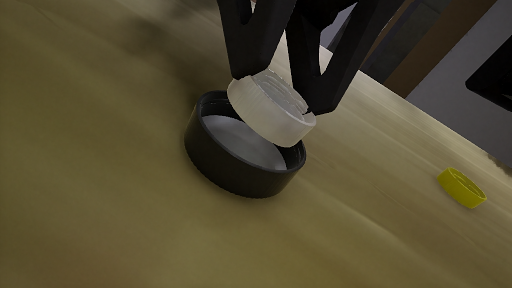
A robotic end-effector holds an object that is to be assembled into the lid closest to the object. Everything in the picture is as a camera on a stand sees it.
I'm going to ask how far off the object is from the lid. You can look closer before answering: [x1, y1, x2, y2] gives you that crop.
[180, 30, 360, 210]
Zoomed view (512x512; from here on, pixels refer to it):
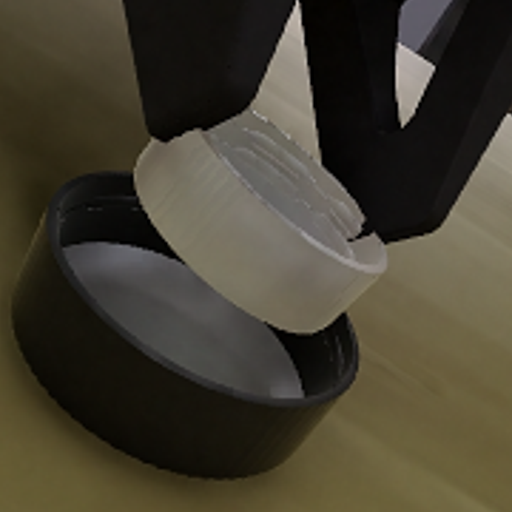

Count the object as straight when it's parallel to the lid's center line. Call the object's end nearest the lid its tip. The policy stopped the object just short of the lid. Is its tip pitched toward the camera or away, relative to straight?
Its tip is pitched toward the camera.

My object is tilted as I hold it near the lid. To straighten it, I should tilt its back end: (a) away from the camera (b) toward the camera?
b

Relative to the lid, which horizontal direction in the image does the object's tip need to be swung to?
Right

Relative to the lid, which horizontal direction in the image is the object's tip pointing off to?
Left

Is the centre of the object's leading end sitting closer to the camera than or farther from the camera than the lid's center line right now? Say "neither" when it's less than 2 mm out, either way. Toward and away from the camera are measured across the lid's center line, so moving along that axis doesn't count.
neither
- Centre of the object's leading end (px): x=233, y=243
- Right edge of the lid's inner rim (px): x=353, y=361
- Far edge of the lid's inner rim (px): x=248, y=218
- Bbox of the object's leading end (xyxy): [129, 156, 326, 338]
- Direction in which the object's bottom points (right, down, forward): [-0.61, 0.65, 0.44]
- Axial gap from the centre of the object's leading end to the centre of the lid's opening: 4.9 mm
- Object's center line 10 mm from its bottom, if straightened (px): x=274, y=175
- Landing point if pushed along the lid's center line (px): x=214, y=273
